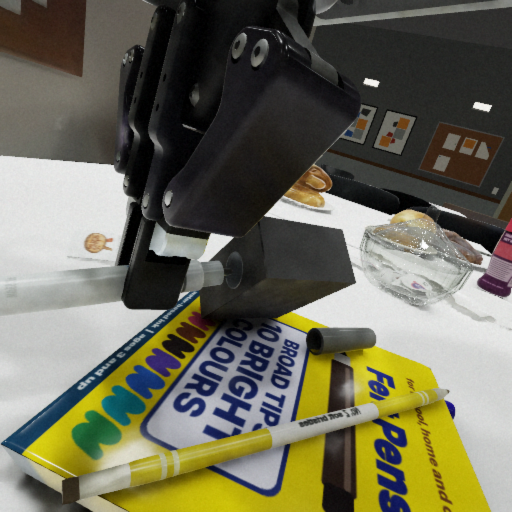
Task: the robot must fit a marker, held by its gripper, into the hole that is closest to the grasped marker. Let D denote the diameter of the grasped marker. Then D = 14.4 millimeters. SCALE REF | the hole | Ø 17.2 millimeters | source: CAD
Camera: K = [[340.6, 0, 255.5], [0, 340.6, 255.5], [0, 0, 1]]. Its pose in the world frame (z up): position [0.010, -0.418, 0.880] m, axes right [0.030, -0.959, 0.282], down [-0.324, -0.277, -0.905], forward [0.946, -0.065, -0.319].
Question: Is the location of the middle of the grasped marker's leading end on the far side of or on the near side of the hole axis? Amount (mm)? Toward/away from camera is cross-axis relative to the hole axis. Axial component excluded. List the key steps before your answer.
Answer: Leading end at (232, 271), hole at (233, 270)
Gap along the axis ≈ 0.7 mm
Pushed straight in, it lands at (233, 271)
Its miss has a component of 0.1 px to the near side
Scale that way ≈ 0.95 px/mm
Offset = 0.1 / 0.95 = 0.1 mm
Answer: 0.1 mm to the near side
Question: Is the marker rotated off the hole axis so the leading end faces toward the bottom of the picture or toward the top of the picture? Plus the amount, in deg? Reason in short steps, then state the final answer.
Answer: Leading end at (232, 271)
50 mm back along its center line: (126, 282)
If it were straight, that would be at (126, 264)
The difference has a component of 18.6 px toward the bottom of the picture
At about 2.42 px/mm, that's 18.6 / 2.42 = 7.7 mm
Its tail end leans asin(7.7 / 50) = 9° that way, so its leading end points toward the top of the picture
Answer: 9° up
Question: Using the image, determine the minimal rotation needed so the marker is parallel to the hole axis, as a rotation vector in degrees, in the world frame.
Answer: [6, 3, -6]
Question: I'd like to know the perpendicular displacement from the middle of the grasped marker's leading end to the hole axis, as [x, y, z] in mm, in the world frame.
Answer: [0.3, 0.2, 0.4]
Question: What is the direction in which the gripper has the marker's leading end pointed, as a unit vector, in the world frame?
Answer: [0.57, -0.81, 0.12]
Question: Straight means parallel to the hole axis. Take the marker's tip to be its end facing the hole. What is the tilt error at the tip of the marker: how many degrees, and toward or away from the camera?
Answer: 2° away from the camera
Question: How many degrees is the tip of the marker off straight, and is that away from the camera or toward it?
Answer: 2°, away from the camera
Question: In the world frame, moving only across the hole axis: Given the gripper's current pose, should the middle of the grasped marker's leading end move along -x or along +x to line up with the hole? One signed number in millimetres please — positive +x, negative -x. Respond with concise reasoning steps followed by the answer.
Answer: Move toward the bottom of the picture ≈ -0.5 mm, along [-0.37, -0.21, -0.91]
Move to the far side ≈ 0.2 mm, along [0.79, 0.44, -0.42]
x: -0.5 × -0.37 + 0.2 × 0.79 = 0.3 mm
Answer: 0.3
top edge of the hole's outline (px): (234, 252)
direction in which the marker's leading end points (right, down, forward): [0.83, -0.07, 0.55]
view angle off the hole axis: 62°
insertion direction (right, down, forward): [0.85, 0.08, 0.52]
